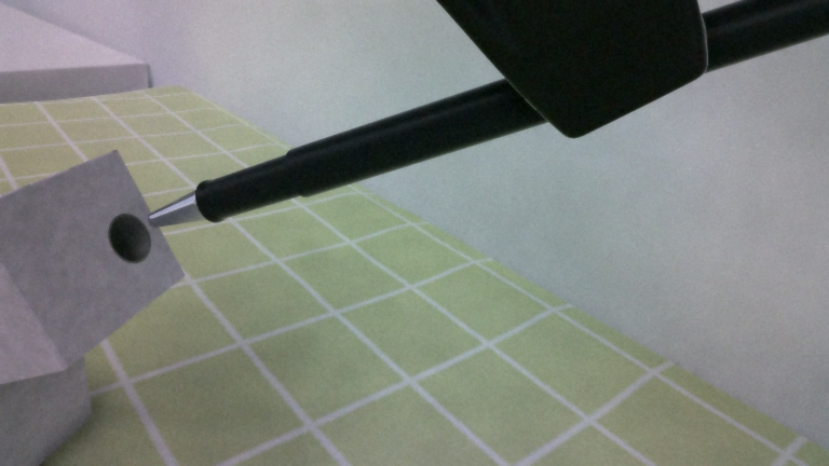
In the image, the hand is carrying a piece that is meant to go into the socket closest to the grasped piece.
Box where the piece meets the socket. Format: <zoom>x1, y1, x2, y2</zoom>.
<zoom>0, 90, 310, 400</zoom>
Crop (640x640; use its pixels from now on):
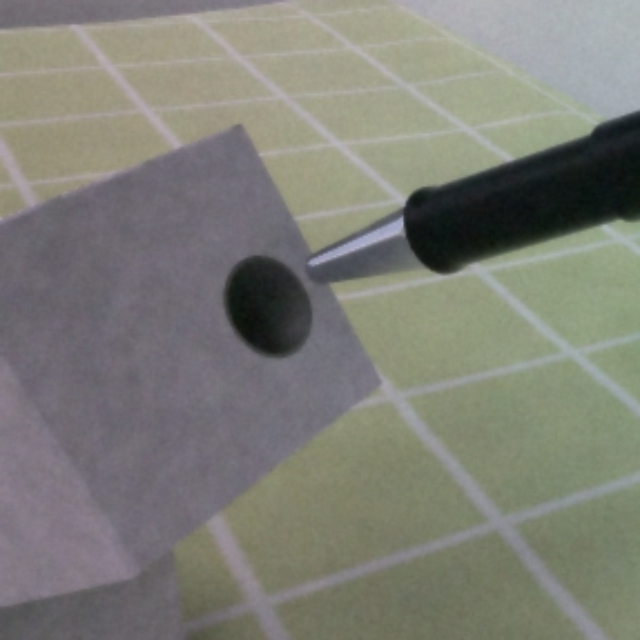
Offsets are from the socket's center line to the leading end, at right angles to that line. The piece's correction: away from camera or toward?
Away from the camera.
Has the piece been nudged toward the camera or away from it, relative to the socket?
Toward it
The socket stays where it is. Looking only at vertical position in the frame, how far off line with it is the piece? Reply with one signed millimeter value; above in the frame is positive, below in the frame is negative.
+2.2 mm
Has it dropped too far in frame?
No
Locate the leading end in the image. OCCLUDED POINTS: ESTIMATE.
(315, 270)
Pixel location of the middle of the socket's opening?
(269, 306)
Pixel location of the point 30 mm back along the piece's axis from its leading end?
(560, 192)
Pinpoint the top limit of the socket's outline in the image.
(251, 261)
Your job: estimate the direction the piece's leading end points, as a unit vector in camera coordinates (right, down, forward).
[-0.91, 0.23, 0.36]
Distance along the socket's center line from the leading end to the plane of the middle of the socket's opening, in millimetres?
11.6 mm
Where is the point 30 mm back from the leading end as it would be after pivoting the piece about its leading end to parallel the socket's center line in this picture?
(557, 190)
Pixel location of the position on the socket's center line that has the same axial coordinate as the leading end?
(350, 281)
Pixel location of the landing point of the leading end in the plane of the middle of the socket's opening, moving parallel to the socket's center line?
(233, 296)
